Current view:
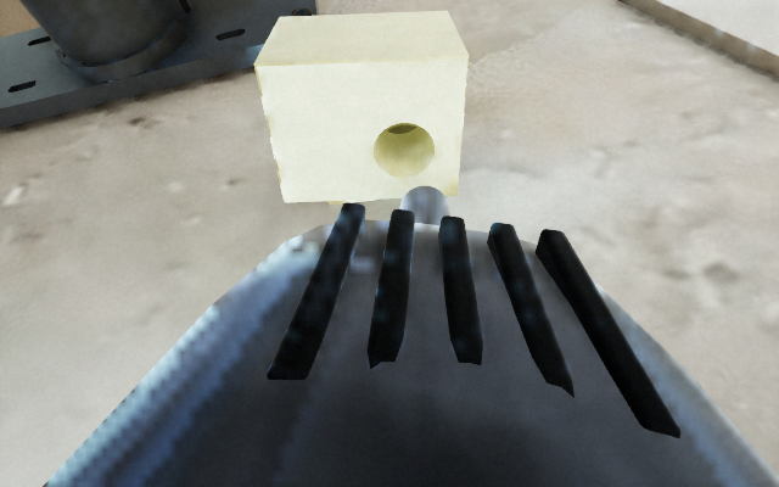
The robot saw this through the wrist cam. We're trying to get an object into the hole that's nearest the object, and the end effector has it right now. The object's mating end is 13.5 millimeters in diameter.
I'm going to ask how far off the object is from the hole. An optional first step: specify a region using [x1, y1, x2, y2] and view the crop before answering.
[240, 90, 490, 340]
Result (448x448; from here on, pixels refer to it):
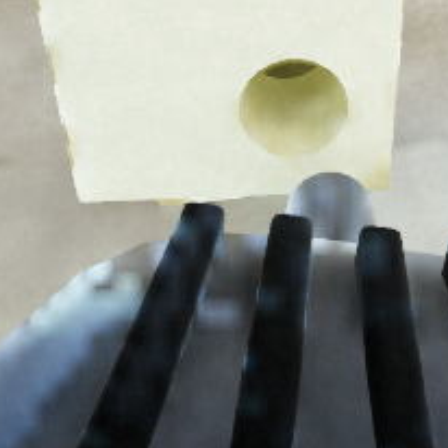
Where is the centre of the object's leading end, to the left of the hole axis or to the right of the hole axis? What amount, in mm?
right, 3.2 mm
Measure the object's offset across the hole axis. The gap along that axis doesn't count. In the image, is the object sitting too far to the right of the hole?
Yes
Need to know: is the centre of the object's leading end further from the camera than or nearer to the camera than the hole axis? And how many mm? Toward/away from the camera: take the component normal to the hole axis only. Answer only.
further, 10.3 mm
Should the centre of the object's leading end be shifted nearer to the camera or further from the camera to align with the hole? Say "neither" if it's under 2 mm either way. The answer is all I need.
nearer
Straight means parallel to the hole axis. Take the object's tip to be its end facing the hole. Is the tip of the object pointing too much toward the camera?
No
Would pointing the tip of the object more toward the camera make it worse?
No
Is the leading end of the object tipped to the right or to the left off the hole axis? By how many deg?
right, 4°
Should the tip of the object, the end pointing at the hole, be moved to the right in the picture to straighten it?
No
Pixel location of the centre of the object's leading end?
(330, 210)
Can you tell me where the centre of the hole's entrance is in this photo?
(293, 110)
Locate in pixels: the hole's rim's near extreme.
(286, 59)
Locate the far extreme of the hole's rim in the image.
(300, 156)
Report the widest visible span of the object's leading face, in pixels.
87 px
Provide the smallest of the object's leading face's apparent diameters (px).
80 px
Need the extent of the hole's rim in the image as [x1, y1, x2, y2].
[238, 58, 348, 157]
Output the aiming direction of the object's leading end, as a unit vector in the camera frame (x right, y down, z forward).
[0.08, -0.45, 0.89]
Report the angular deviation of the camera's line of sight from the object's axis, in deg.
22°
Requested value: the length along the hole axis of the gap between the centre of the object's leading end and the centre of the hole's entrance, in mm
10.2 mm
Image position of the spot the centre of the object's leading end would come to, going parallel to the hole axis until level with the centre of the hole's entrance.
(323, 168)
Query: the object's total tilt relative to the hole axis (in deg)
15°
